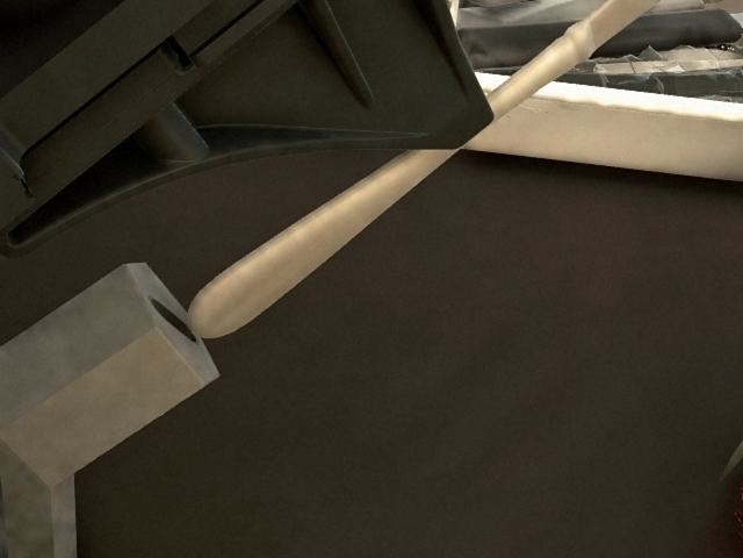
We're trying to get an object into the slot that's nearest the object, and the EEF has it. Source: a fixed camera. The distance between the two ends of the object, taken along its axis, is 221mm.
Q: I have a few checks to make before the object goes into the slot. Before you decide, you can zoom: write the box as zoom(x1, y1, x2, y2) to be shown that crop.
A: zoom(50, 100, 390, 440)
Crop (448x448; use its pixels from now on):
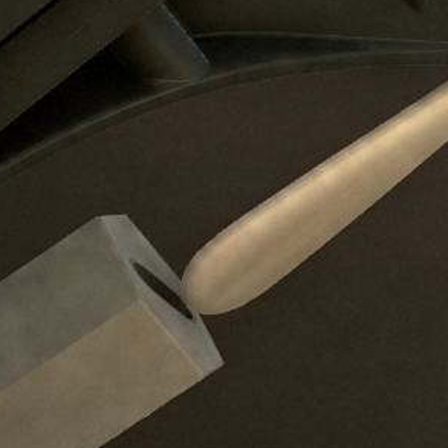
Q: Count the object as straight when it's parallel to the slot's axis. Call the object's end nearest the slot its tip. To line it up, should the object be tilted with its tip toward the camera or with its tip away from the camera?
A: Tilt it 8° with its tip away from the camera.
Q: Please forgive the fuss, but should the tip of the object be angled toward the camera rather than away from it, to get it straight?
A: No
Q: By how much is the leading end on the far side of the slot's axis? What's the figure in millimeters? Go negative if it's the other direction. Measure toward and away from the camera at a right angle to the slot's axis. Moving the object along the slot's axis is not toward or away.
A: 1.6
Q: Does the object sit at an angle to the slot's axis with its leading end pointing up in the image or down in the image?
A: down
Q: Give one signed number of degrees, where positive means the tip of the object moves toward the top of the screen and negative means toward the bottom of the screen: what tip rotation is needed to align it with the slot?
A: 3
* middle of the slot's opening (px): (164, 291)
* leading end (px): (186, 304)
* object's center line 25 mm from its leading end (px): (299, 220)
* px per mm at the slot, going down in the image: 5.7
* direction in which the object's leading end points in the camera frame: [-0.80, 0.59, -0.07]
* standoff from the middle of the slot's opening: 1.7 mm
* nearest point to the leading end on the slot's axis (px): (171, 286)
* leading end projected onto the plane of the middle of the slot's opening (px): (178, 309)
